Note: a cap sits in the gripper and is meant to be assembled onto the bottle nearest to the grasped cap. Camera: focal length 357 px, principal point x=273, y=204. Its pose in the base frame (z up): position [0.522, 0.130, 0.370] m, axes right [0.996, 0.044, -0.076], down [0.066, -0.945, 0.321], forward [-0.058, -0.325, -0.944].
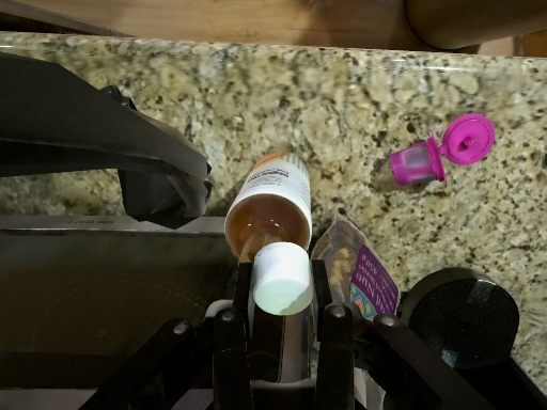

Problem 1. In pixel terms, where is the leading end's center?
x=281, y=262
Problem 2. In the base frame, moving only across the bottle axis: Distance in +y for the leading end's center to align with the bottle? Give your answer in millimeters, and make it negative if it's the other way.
-10
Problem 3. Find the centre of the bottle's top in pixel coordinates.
x=259, y=268
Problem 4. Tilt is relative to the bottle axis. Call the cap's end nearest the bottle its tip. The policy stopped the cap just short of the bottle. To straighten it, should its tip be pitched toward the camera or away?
Its tip should be pitched away from the camera.
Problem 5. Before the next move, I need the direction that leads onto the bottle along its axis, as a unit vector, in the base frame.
[0.00, 0.00, -1.00]
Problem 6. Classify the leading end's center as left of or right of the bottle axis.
Right
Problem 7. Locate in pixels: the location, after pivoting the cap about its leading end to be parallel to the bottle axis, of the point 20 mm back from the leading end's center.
x=279, y=281
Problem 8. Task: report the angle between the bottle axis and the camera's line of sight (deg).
30 degrees
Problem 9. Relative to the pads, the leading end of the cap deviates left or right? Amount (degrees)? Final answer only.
0 degrees
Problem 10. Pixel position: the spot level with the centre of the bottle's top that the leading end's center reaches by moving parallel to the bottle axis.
x=282, y=254
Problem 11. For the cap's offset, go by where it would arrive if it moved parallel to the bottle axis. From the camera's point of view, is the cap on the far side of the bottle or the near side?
The near side
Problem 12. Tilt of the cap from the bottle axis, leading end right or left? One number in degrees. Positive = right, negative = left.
-6
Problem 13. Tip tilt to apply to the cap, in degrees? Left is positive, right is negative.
-6°
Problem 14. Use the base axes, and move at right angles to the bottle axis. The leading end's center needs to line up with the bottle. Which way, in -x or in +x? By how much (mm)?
-x, 13 mm
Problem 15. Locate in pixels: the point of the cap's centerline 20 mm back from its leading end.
x=281, y=291
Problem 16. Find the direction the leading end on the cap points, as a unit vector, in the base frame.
[-0.08, 0.31, -0.95]
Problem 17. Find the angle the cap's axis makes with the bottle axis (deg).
19 degrees
